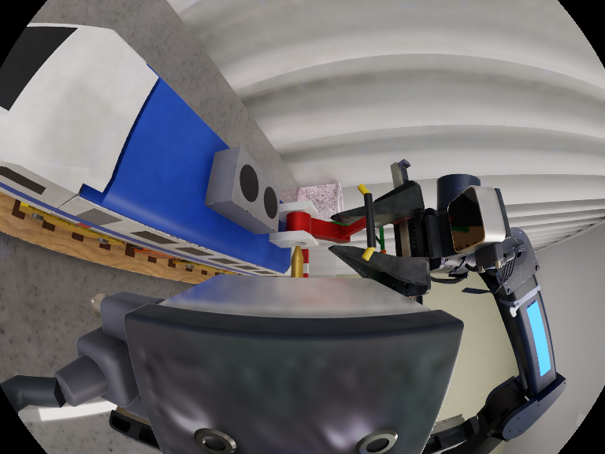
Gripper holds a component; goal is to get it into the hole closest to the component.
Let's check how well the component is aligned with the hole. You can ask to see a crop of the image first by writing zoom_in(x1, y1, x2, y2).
zoom_in(260, 190, 360, 290)
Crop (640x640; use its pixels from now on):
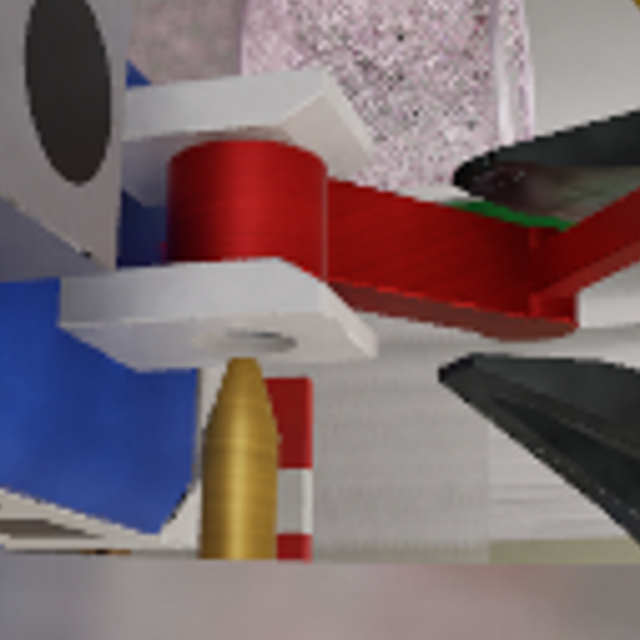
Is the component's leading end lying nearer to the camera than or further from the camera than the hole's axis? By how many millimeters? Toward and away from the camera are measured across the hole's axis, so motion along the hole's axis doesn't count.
Hard to tell from this view: probably between 5.0 mm nearer and 5.0 mm further. A closer look or another angle would help.
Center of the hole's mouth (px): [244, 341]
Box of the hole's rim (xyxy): [198, 330, 291, 351]
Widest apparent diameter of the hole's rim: 93 px
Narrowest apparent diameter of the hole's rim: 21 px
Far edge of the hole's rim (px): [244, 351]
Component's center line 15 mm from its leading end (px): [238, 502]
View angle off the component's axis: 79.1 degrees
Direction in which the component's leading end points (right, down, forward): [0.03, -0.96, 0.27]
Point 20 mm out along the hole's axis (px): [236, 525]
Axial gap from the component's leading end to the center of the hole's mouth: 3.0 mm
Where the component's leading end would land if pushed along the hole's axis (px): [244, 333]
